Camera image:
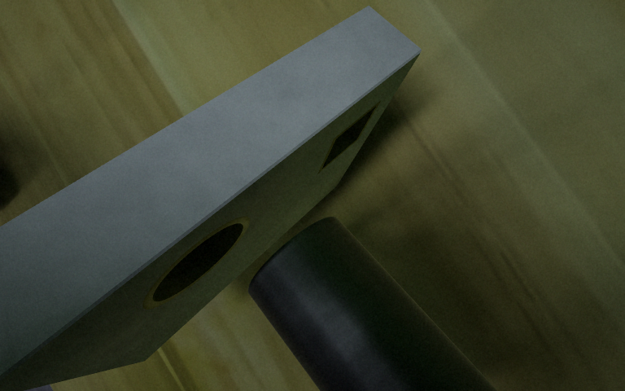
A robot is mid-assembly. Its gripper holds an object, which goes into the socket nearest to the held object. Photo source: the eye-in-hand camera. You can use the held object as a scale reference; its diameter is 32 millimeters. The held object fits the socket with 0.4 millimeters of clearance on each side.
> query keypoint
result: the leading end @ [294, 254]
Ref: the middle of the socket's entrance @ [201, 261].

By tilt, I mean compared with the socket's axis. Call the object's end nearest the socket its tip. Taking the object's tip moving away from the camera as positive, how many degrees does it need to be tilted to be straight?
-9.0°
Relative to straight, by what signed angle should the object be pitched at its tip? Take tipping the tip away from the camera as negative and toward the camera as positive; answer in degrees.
+9.0°
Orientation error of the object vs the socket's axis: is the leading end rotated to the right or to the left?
Right
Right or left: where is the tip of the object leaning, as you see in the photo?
right
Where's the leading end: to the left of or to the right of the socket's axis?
Right
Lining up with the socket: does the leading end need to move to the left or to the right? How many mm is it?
Left, 20.4 mm
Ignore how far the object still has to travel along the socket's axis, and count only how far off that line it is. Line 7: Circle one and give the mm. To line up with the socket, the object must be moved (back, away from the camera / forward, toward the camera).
Back, away from the camera, 10.7 mm
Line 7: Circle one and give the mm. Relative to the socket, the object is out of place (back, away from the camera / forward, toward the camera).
Forward, toward the camera, 10.7 mm
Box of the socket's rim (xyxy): [152, 223, 243, 301]
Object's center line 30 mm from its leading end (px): [368, 344]
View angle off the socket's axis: 76.8°
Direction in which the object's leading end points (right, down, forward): [-0.64, -0.70, 0.32]
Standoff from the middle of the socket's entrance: 18.9 mm
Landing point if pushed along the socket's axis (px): [249, 207]
